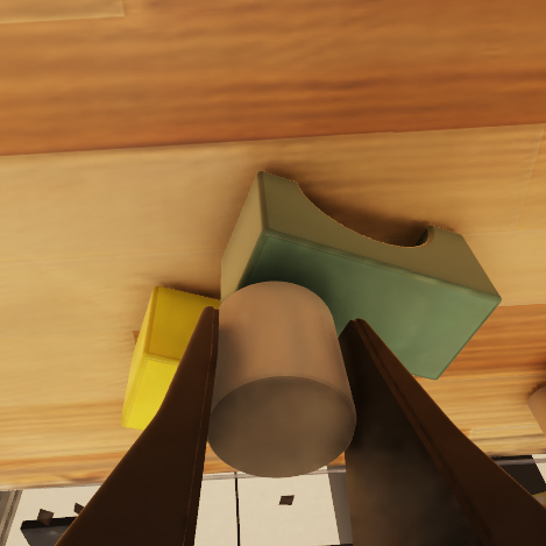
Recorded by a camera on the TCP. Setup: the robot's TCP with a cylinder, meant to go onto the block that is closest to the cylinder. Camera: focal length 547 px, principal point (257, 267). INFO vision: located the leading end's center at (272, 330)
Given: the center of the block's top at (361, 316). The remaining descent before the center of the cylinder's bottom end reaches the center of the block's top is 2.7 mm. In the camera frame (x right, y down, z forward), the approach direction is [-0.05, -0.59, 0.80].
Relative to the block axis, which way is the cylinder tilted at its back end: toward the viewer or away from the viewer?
toward
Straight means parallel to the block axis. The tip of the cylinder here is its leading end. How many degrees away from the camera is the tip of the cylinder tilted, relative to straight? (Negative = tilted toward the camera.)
4°
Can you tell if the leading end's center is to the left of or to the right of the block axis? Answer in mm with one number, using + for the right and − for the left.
-21
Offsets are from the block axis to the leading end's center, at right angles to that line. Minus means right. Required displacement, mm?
-21 mm
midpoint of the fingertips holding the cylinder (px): (278, 321)
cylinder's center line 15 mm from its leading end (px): (276, 375)
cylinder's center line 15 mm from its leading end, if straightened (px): (277, 379)
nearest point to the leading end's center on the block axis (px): (364, 323)
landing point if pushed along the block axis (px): (271, 322)
